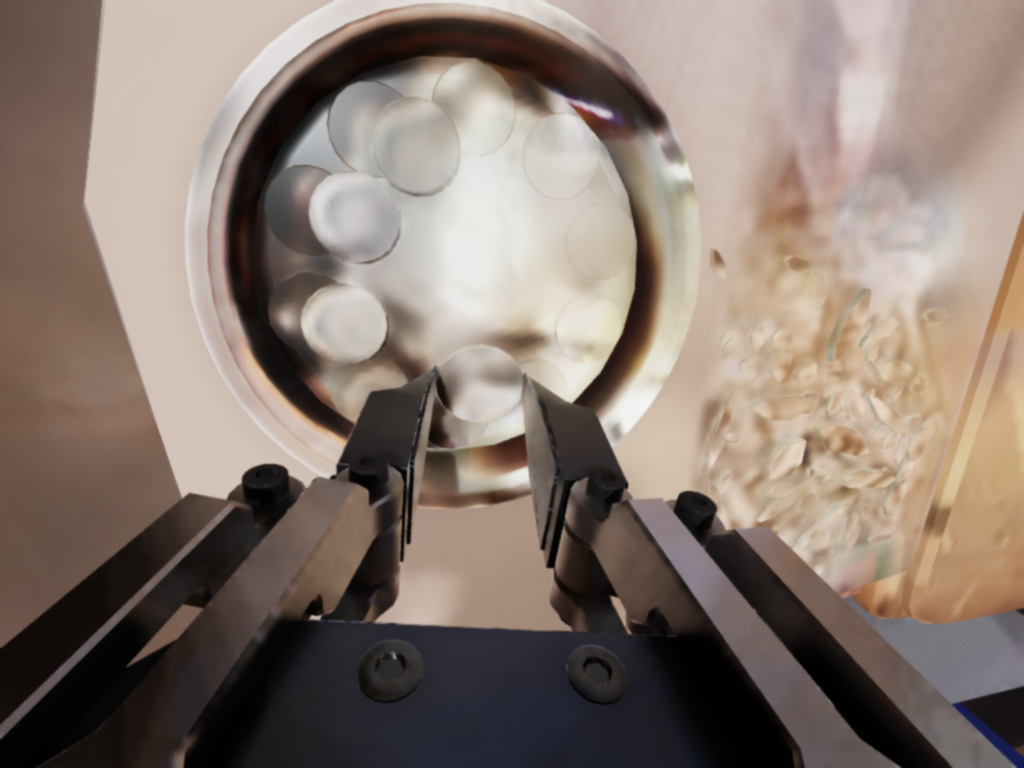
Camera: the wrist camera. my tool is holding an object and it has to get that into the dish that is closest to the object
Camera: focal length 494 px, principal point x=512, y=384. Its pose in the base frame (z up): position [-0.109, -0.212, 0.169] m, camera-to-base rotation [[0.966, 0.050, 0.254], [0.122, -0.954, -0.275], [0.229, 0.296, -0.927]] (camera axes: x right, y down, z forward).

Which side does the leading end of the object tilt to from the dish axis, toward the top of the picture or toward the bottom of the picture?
Up

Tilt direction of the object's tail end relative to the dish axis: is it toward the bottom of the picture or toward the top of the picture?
Down

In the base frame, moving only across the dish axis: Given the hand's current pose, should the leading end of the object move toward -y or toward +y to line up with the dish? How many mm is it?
+y, 26 mm

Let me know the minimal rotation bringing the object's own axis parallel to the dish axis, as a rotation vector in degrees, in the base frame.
[-15, 8, 0]

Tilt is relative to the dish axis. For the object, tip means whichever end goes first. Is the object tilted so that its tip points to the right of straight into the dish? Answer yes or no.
yes

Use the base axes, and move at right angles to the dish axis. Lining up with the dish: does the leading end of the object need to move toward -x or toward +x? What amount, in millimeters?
-x, 2 mm

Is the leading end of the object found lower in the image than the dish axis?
Yes

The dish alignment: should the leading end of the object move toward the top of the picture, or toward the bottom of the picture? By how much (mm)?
Up, 26 mm

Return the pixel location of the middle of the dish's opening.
x=473, y=284

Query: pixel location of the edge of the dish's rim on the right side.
x=685, y=279

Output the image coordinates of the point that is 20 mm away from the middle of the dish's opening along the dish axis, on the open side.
x=485, y=293

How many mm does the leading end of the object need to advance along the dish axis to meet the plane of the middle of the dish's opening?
Can't tell exactly from nearly end-on: about 5 to 21 mm. A side view would help.

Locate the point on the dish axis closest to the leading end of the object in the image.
x=481, y=290

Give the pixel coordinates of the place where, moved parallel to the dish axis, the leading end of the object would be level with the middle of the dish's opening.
x=472, y=370
